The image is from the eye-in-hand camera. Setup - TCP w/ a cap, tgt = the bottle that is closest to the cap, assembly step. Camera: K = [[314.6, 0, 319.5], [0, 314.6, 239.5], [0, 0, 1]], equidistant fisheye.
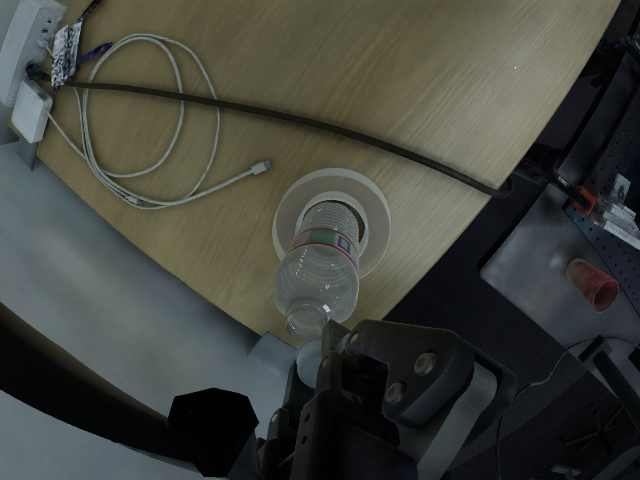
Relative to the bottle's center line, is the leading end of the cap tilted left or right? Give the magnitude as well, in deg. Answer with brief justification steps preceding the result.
Leading end at (323, 357)
10 mm back along its center line: (324, 369)
If it were straight, that would be at (321, 370)
The difference has a component of 2.3 px right
At about 2.0 px/mm, that's 2.3 / 2.0 = 1.2 mm
Its back end leans asin(1.2 / 10) = 7° that way, so its leading end points left
Answer: 7 degrees left
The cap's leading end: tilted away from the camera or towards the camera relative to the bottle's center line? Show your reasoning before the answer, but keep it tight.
If it were straight, the cap would be seen about 43° from end-on
It's seen about 36° from end-on
Its back end leans 43 - 36 = 7° towards the camera, so its leading end points away from the camera
Answer: away
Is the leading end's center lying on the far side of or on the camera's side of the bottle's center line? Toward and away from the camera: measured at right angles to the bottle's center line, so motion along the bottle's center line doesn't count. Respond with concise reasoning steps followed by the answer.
Leading end at (323, 357), bottle at (306, 328)
Gap along the axis ≈ 26.8 mm
Pushed straight on, it lands at (327, 327)
Its miss has a component of 4.5 px towards the camera
Scale that way ≈ 1.31 px/mm
Offset = 4.5 / 1.31 = 3.4 mm
Answer: camera's side
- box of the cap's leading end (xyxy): [296, 335, 350, 378]
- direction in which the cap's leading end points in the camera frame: [-0.03, -0.25, 0.97]
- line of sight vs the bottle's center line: 38 degrees
